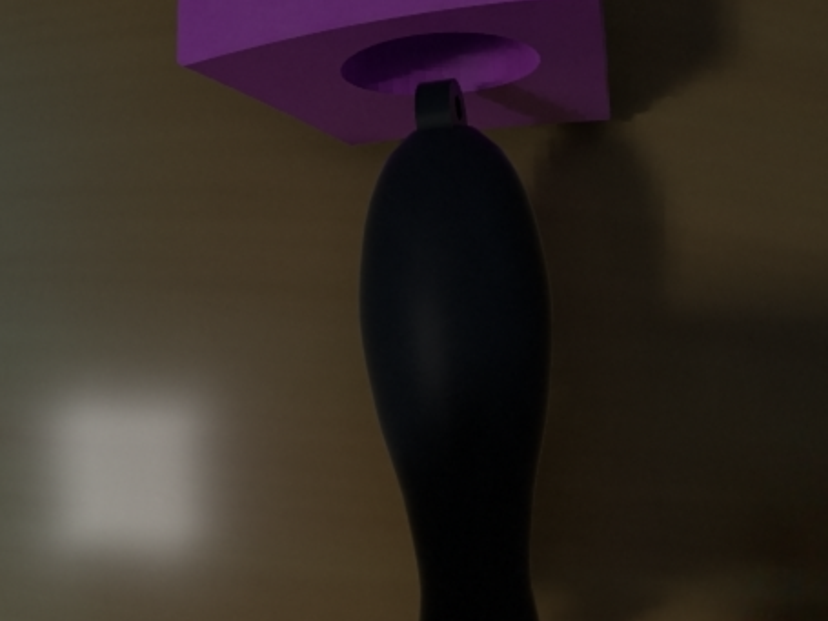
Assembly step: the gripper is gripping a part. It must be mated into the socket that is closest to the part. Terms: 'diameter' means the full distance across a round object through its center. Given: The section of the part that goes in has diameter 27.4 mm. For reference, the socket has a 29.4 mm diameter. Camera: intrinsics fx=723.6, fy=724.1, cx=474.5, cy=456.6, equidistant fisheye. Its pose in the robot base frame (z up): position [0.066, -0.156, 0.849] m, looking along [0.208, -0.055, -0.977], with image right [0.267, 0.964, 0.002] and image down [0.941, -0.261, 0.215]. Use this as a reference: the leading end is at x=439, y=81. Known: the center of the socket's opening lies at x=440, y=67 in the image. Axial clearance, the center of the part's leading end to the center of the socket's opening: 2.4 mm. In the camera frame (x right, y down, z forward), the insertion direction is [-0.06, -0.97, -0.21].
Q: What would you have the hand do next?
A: It's lined up and straight, so slide it straight in.
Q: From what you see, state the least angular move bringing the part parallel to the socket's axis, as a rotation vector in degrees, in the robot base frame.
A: [0, -1, 0]
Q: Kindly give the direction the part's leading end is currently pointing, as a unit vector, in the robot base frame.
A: [-0.98, 0.20, 0.01]
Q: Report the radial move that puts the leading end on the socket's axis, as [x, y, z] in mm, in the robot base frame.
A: [0.0, 0.2, -0.3]
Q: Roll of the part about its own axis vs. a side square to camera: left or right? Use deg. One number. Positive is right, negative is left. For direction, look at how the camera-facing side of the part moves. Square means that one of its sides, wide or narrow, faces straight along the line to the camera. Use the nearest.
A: -12.7
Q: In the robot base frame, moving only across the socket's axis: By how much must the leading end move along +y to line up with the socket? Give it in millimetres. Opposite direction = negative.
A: 0
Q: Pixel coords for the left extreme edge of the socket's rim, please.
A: x=341, y=75
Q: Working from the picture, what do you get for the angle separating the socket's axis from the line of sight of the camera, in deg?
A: 71.4
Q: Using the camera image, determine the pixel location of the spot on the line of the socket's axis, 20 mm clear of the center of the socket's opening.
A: x=448, y=195
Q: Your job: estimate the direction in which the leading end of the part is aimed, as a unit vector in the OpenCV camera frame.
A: [-0.07, -0.97, -0.23]
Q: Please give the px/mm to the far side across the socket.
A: 2.1
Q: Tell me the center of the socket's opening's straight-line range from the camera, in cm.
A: 11.2 cm
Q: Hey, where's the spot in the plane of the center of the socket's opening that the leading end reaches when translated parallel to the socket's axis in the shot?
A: x=438, y=66
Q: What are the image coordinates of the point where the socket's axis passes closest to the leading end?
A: x=441, y=82
